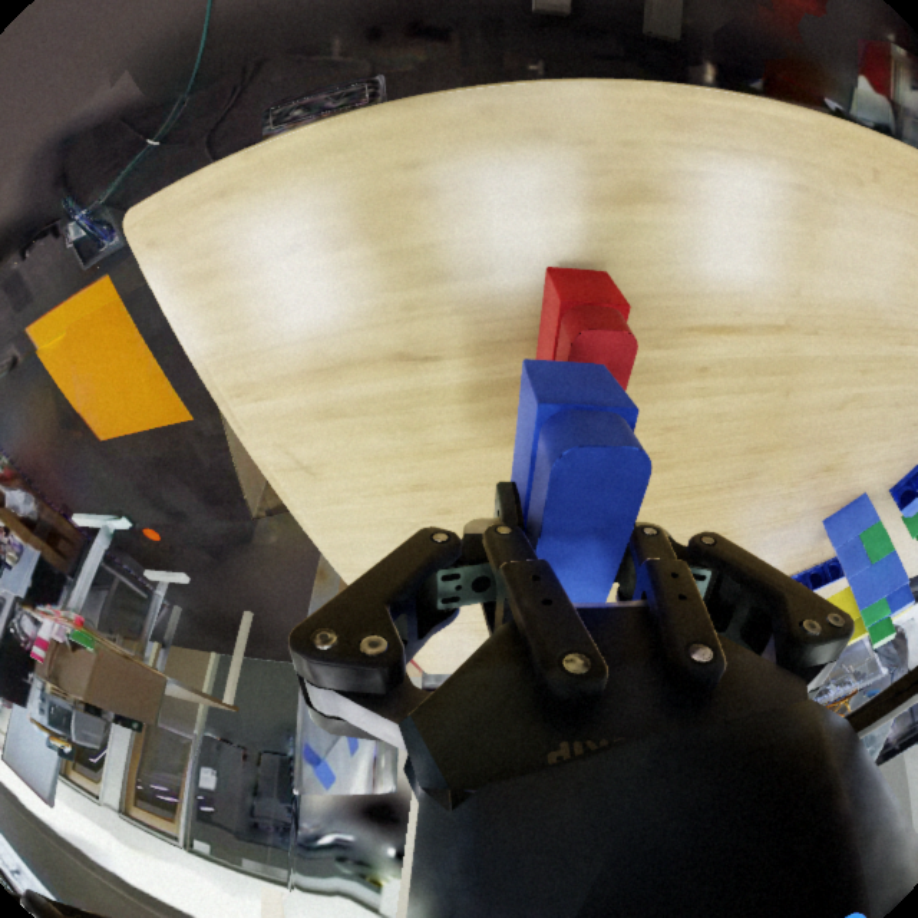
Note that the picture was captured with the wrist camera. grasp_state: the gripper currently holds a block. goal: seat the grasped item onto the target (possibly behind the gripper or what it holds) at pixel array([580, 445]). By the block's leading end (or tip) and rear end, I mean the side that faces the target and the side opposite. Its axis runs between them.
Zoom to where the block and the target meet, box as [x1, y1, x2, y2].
[340, 240, 810, 710]
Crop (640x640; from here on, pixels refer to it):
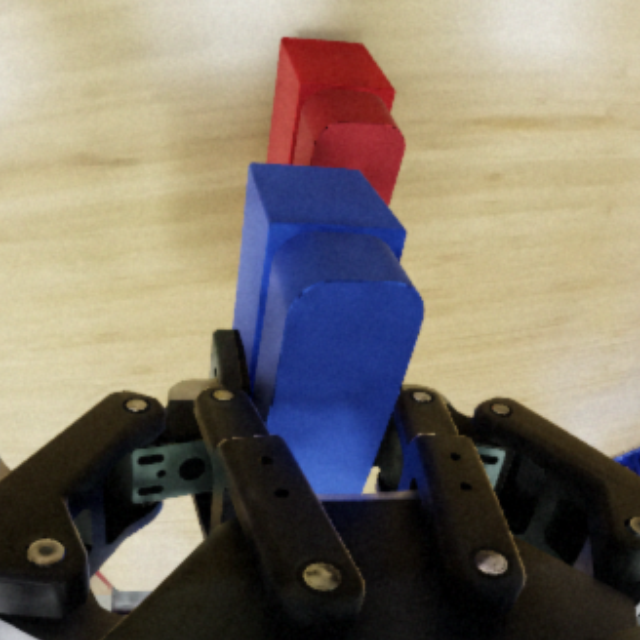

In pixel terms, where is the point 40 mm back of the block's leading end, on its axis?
[297, 445]

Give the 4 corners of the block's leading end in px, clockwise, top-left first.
[248, 162], [360, 169], [292, 482], [213, 482]

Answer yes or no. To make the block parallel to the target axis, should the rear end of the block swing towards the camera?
no

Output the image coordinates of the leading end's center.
[277, 354]

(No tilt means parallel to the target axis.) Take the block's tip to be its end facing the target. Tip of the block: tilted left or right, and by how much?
Left by 4°

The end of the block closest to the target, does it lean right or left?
It leans left.

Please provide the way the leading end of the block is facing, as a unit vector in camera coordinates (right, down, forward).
[0.02, -0.53, 0.85]

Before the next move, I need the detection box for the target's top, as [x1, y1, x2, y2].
[263, 119, 413, 384]

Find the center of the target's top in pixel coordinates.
[327, 279]

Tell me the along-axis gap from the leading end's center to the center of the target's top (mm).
25.9 mm

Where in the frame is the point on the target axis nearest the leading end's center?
[341, 338]

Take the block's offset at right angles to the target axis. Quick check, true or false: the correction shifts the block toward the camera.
True

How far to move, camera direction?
1.9 mm toward the camera.

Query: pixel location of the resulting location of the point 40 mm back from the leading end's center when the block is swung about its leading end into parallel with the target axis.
[291, 466]

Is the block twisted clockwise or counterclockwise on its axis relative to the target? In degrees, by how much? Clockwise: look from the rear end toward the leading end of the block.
clockwise, 1°

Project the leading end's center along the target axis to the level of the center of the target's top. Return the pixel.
[268, 295]
